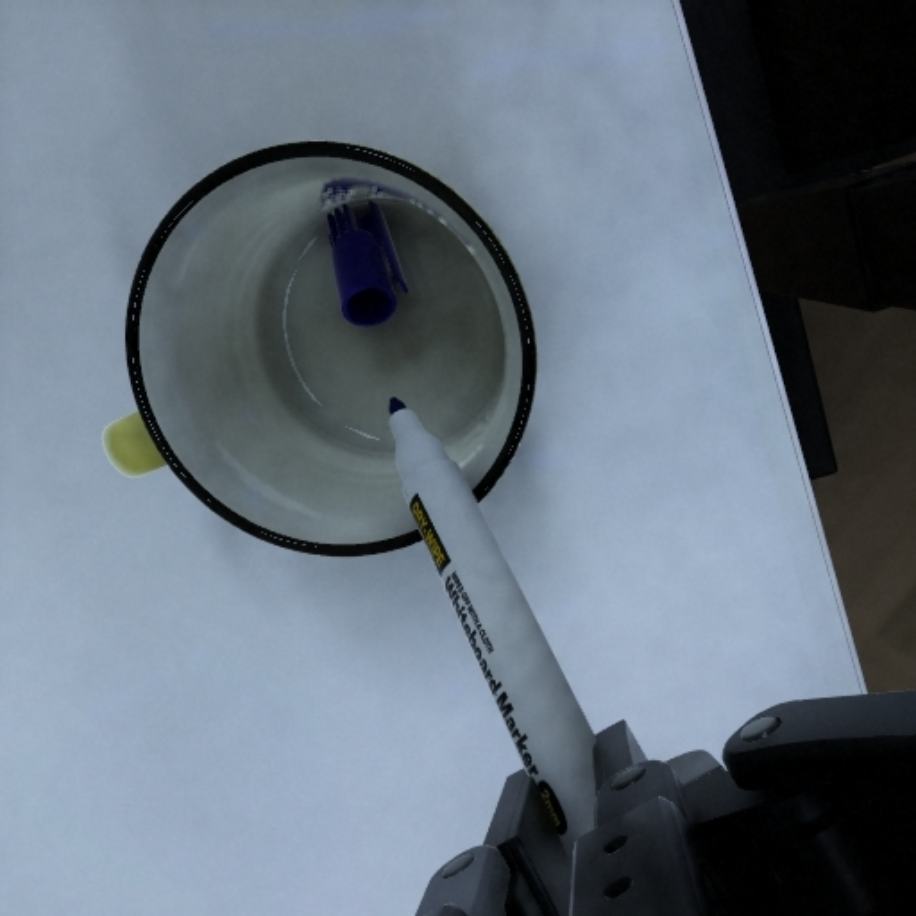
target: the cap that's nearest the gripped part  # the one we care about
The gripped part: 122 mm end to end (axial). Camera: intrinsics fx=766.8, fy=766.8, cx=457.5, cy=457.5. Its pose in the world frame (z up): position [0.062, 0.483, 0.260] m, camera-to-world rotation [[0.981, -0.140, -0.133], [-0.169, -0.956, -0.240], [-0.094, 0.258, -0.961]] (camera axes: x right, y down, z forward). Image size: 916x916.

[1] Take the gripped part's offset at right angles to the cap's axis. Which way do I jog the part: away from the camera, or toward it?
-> toward
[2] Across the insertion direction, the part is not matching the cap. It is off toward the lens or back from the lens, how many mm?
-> Back from the lens, 1.9 mm.
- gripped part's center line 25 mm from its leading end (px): (426, 469)
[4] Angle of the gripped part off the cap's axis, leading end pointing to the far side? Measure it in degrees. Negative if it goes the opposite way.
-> 2
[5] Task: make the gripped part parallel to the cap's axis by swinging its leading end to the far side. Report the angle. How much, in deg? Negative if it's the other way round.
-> -2
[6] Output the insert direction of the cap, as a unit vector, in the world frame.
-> [-0.20, 0.66, -0.73]
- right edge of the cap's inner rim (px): (392, 301)
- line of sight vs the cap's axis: 43°
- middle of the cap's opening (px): (369, 306)
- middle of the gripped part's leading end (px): (392, 398)
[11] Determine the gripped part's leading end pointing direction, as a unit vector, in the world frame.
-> [-0.34, 0.62, -0.70]
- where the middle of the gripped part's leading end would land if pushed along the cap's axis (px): (370, 311)
